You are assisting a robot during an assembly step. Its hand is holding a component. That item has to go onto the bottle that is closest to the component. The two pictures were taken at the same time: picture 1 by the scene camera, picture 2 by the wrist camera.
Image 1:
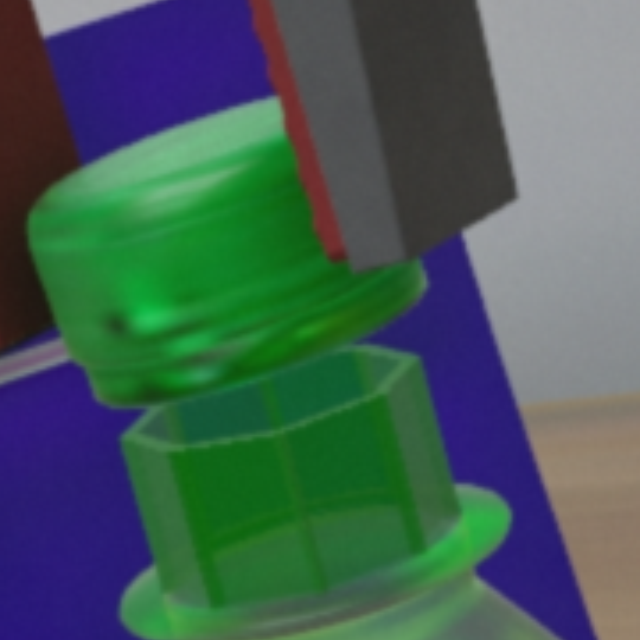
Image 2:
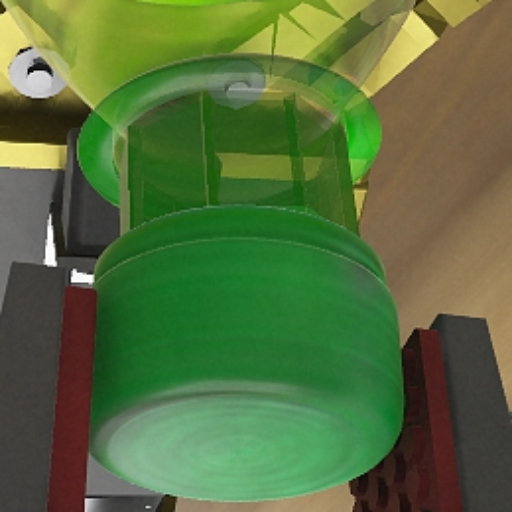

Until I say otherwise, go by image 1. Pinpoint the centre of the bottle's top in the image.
(269, 396)
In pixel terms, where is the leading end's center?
(262, 343)
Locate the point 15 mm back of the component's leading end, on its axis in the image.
(200, 168)
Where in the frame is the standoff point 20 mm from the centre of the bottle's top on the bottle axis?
(203, 157)
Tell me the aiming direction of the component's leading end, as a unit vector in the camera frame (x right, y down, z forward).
[0.33, 0.92, 0.18]
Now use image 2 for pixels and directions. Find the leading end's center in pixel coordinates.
(240, 280)
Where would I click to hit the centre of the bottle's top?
(239, 265)
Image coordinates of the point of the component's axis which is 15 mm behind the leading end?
(238, 428)
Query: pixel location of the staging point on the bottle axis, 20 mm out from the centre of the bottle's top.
(255, 459)
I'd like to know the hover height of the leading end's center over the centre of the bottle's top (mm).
3.5 mm
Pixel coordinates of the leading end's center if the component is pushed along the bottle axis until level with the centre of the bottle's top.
(237, 248)
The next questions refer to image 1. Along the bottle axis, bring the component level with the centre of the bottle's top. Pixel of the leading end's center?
(273, 384)
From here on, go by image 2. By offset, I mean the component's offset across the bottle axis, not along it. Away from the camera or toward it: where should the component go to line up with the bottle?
Away from it
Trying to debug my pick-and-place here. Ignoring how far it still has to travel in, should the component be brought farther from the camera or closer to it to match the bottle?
Farther
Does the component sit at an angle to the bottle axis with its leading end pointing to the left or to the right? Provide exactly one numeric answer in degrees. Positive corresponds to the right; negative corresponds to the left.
4
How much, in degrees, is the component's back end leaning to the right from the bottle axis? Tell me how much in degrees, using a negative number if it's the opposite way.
-4
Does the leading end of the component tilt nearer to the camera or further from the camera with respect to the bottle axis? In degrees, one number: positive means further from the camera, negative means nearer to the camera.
1
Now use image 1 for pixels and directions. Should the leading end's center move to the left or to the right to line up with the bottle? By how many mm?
Left, 0.6 mm
